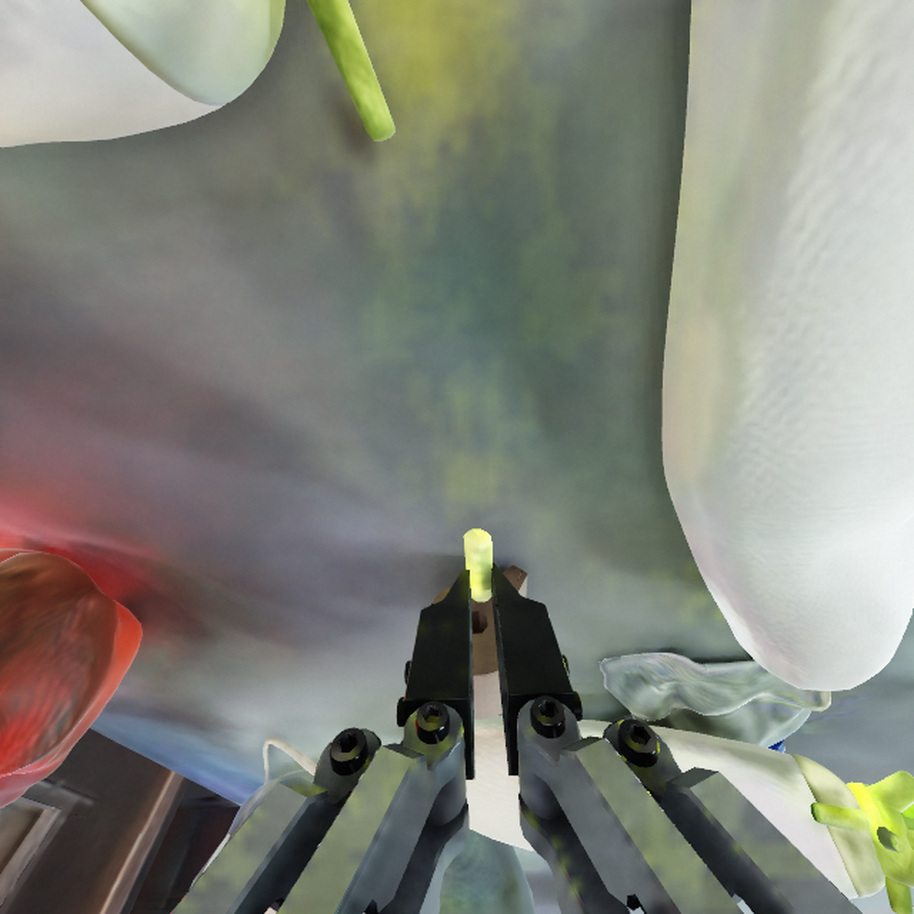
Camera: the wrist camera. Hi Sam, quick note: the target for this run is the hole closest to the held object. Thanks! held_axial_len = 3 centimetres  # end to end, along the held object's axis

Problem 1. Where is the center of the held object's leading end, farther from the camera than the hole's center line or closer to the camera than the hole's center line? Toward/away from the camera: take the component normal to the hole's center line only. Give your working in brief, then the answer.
Leading end at (481, 594), hole at (475, 622)
Gap along the axis ≈ 26.6 mm
Pushed straight in, it lands at (482, 635)
Its miss has a component of 13.2 px closer to the camera
Scale that way ≈ 2.39 px/mm
Offset = 13.2 / 2.39 = 5.5 mm
Answer: closer
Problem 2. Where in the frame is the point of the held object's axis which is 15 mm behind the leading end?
(479, 566)
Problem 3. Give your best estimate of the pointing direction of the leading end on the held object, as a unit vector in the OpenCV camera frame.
[0.07, 0.82, 0.57]
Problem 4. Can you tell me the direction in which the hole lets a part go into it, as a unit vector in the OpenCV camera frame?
[0.06, 0.82, 0.57]
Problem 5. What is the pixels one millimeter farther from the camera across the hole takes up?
2.3
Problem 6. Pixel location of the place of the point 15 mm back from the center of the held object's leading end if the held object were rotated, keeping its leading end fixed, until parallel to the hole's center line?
(479, 566)
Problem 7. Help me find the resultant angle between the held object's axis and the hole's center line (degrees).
1
